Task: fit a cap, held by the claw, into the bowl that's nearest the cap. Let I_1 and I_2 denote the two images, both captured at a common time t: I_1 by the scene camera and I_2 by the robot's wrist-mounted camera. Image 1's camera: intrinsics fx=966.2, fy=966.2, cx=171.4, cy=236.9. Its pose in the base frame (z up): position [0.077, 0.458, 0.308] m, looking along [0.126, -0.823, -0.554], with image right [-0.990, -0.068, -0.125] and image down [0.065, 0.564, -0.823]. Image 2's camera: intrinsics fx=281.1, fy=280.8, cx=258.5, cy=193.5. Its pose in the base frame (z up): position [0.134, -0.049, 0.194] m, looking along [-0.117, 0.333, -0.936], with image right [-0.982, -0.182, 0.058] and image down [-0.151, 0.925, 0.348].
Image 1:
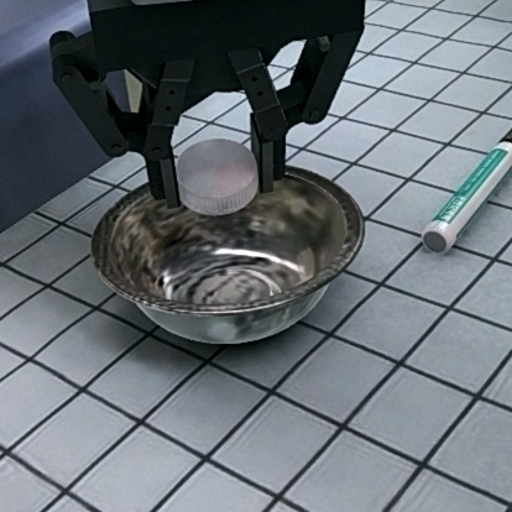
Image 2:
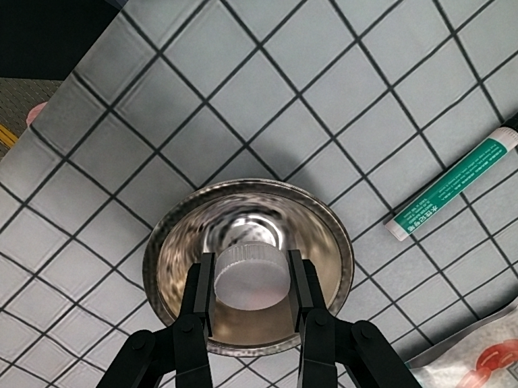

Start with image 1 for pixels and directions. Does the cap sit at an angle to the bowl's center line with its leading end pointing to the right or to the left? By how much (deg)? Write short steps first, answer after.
Leading end at [217, 186]
10 mm back along its center line: [215, 172]
If it were straight, that would be at [215, 169]
The difference has a component of 0.6 px to the right
At about 2.02 px/mm, that's 0.6 / 2.02 = 0.3 mm
Its back end leans asin(0.3 / 10) = 2° that way, so its leading end points to the left
Answer: 2° left
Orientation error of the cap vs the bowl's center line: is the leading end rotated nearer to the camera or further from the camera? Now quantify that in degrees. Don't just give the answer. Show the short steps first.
If it were straight, the cap would be seen about 59° from end-on
It's seen about 46° from end-on
Its back end leans 59 - 46 = 13° nearer to the camera, so its leading end points further from the camera
Answer: 13° further
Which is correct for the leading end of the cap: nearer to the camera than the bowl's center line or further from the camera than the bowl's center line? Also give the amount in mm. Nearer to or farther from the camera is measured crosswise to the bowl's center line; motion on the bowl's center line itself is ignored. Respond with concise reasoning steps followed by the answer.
Image 1: leading end at [217, 186], bowl at [226, 226]
Image 2: leading end at [251, 266], bowl at [251, 278]
Let g be the gap along the axis, d the offset away from image 1's camera, and s the offset to the right in image 1
s ≈ -2.3 mm
In image 1 it looks 20.7 mm out along the axis: 0.83 g + 0.55 d = 20.7
In image 2 it looks -6.5 mm out along the axis: 0.6 g - 0.79 d + 0.11 s = -6.5
Solving: g = 13.1 mm, d = 17.9 mm
Answer: 17.9 mm further
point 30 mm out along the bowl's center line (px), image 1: [220, 174]
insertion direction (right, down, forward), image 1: [0.12, 0.82, 0.55]
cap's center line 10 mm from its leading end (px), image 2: [252, 281]
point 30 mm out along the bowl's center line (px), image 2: [253, 314]
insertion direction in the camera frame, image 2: [-0.06, -0.35, 0.94]
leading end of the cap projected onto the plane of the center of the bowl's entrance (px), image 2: [250, 254]
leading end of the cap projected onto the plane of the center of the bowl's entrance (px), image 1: [219, 208]
